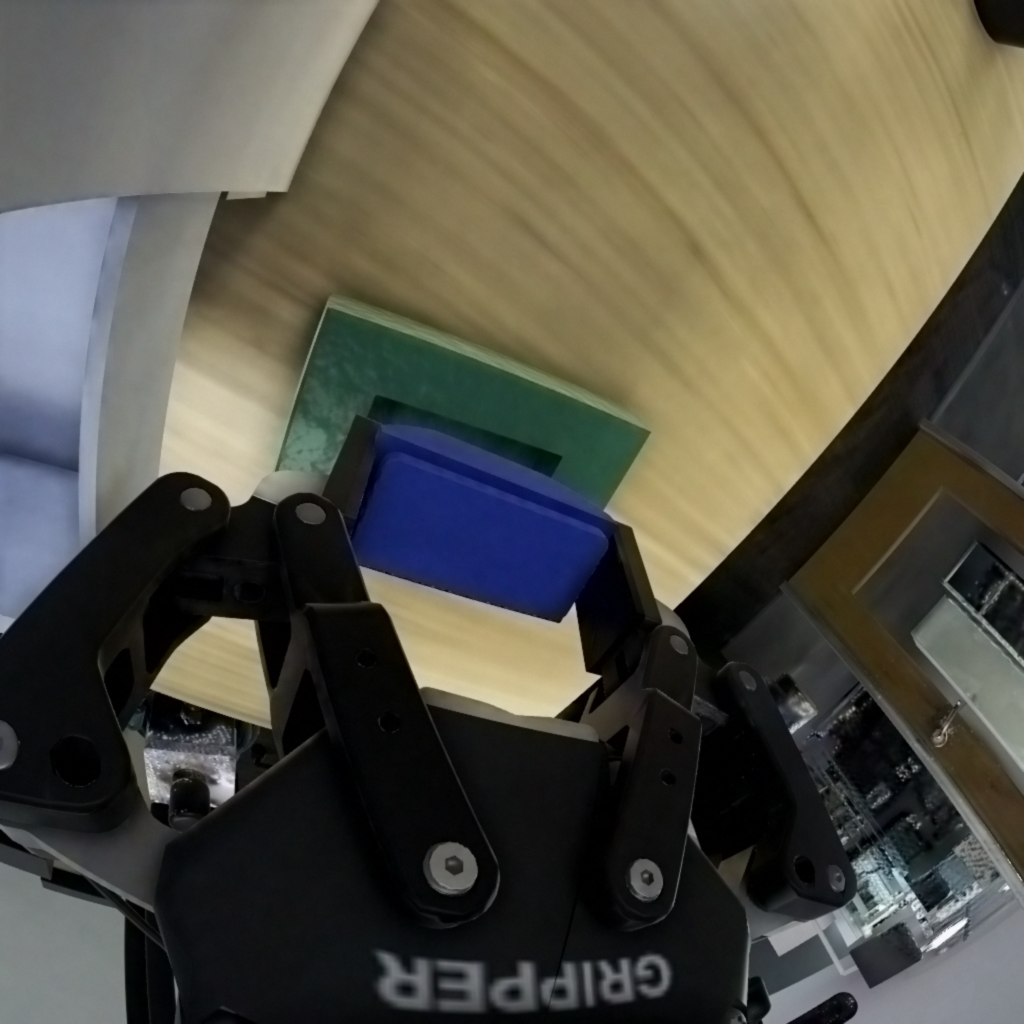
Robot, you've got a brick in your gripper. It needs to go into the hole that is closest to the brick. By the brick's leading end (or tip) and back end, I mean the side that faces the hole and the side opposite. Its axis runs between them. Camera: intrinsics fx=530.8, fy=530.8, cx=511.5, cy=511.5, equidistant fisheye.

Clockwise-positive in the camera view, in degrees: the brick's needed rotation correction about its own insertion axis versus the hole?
-2.8°

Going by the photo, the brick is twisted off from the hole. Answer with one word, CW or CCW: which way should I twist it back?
CCW

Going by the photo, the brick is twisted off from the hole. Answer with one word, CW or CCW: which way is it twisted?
CW

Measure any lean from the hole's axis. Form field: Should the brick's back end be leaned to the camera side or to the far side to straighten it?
The back end should be leaned 8.5° to the far side.

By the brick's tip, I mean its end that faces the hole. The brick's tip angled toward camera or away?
away

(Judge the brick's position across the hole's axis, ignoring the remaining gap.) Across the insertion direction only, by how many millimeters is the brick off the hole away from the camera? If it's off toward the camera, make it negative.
-4 mm
